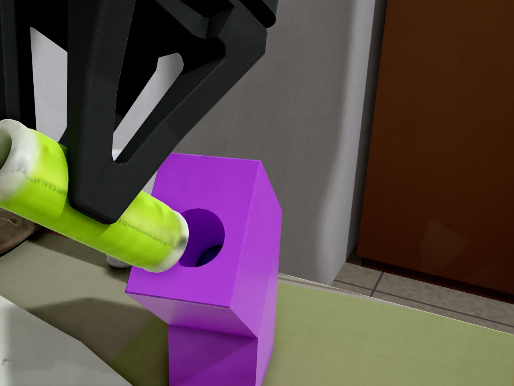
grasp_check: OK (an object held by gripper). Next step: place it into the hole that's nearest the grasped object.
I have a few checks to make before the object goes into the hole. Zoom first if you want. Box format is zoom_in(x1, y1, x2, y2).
zoom_in(0, 66, 320, 386)
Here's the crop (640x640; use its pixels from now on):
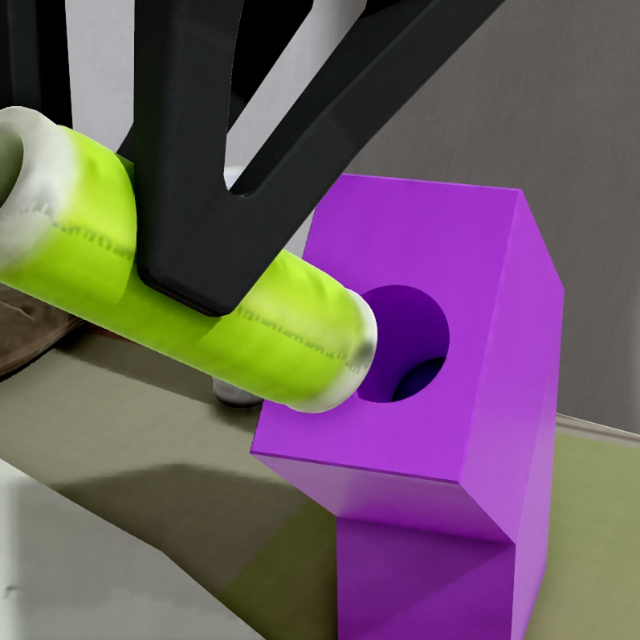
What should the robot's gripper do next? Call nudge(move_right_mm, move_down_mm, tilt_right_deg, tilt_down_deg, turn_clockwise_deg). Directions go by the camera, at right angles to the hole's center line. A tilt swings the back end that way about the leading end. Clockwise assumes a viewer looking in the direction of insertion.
nudge(2.3, -10.4, 22, 3, 0)
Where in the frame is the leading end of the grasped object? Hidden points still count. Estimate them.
x=329, y=353
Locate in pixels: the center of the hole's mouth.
x=388, y=342
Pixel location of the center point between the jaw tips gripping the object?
x=117, y=300
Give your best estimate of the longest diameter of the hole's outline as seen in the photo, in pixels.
126 px
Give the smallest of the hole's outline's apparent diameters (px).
112 px
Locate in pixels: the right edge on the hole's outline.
x=449, y=338
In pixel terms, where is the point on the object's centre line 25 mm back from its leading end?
x=216, y=296
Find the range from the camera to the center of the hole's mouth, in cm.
24.0 cm
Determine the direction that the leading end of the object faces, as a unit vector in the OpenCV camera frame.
[0.55, 0.38, 0.74]
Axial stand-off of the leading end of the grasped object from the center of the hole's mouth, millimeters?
24.6 mm
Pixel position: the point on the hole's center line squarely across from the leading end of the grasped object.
x=346, y=290
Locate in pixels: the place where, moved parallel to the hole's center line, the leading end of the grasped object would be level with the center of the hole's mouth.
x=374, y=400
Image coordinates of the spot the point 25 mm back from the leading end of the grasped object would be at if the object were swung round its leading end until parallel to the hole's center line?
x=273, y=294
